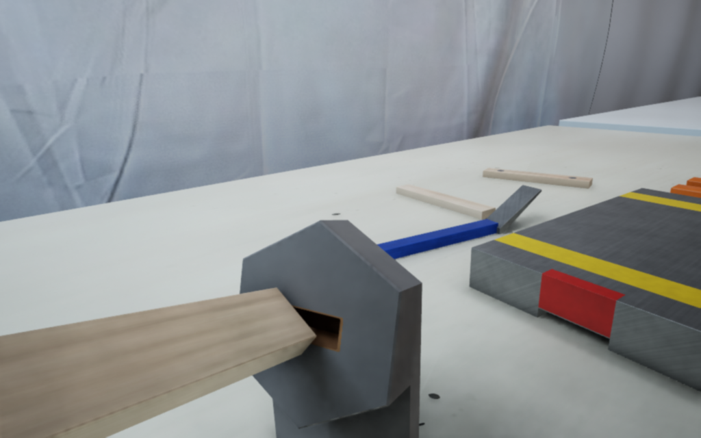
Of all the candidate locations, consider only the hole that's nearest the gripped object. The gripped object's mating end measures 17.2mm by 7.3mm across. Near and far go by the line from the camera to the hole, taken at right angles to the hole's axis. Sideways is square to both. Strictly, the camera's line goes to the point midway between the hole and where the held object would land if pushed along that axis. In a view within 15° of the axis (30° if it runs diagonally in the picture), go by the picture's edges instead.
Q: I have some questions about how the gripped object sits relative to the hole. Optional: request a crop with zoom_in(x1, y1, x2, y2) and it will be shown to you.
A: zoom_in(70, 58, 450, 438)
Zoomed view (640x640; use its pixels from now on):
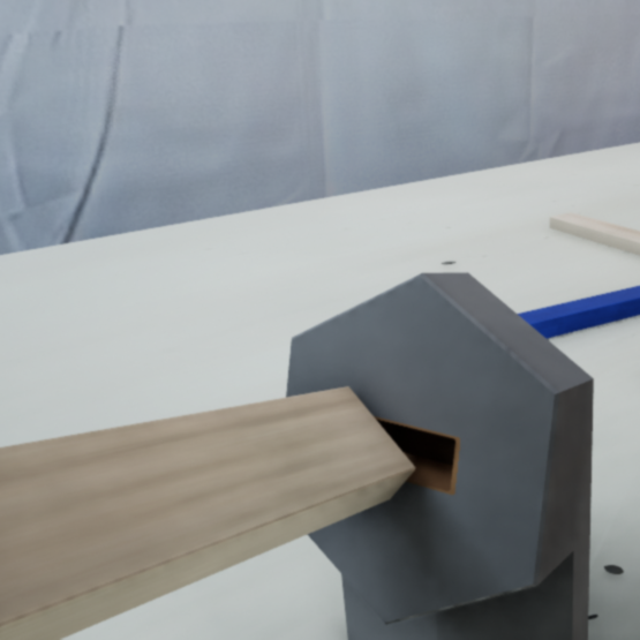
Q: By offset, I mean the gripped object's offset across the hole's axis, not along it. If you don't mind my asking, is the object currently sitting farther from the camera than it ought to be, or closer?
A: farther
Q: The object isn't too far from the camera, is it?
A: Yes, it is.
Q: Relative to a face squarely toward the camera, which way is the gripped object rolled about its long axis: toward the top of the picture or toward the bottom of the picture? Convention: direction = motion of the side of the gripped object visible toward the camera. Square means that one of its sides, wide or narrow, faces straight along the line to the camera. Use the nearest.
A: Up
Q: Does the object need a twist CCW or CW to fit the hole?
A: It needs a 35° twist CCW.
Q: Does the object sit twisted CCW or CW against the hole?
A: It sits twisted 35° CW.
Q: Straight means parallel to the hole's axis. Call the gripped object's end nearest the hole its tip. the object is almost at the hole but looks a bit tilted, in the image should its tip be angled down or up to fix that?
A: its tip should be angled up.
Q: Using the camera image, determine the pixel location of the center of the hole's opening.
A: (401, 451)
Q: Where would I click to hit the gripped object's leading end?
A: (369, 441)
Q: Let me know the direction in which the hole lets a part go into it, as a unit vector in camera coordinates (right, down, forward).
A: [0.45, 0.00, 0.89]
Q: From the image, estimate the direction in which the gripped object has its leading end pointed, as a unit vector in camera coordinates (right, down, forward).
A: [0.46, 0.03, 0.89]
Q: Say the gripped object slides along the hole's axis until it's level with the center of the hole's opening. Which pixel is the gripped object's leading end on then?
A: (374, 440)
